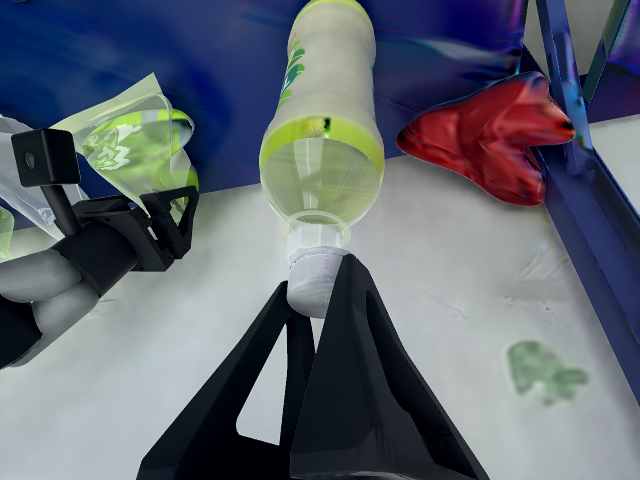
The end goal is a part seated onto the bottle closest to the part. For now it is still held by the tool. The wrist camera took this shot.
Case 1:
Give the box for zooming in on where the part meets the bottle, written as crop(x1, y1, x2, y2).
crop(270, 220, 410, 360)
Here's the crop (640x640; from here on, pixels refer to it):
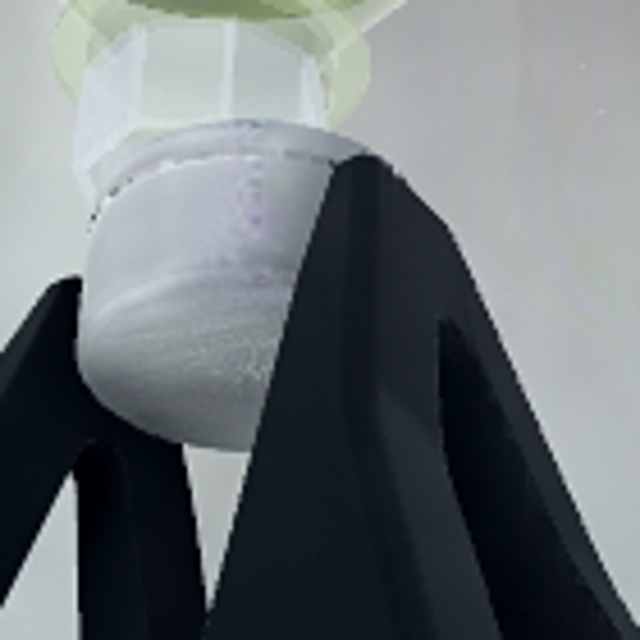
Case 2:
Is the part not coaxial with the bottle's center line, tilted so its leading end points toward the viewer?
no
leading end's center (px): [255, 226]
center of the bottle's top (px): [201, 187]
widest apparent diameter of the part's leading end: 331 px
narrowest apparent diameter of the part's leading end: 196 px
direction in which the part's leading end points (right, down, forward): [0.04, -0.75, 0.66]
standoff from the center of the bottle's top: 4.0 mm
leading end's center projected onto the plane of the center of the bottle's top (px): [257, 189]
